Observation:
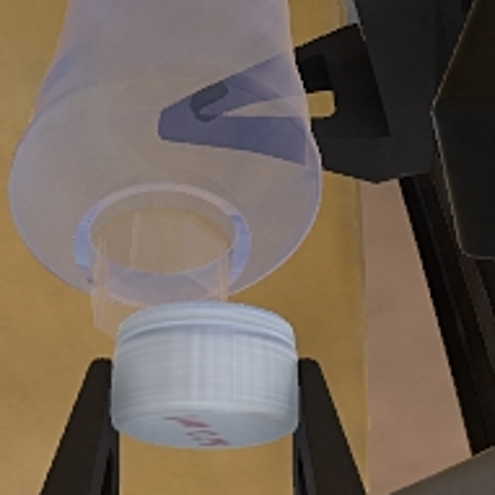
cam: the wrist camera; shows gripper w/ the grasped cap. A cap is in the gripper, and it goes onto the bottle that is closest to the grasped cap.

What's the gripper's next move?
Swing the cap's tail end 18 deg closer to the camera, pivoting on its leading end. Move the cap 9 mm left and 4 mm farther from the camera. Then guide it straight on.
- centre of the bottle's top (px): (159, 313)
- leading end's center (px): (205, 333)
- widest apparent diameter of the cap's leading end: 176 px
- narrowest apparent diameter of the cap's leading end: 61 px
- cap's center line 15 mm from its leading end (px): (205, 412)
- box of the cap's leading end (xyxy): [117, 300, 294, 361]
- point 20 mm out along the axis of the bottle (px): (154, 400)
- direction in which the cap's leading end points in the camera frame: [0.00, -0.81, 0.58]
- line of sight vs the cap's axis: 70 deg
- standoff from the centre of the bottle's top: 7 mm
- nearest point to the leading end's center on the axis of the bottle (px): (157, 344)
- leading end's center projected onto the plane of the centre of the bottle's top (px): (205, 302)
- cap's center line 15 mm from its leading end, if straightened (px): (205, 402)
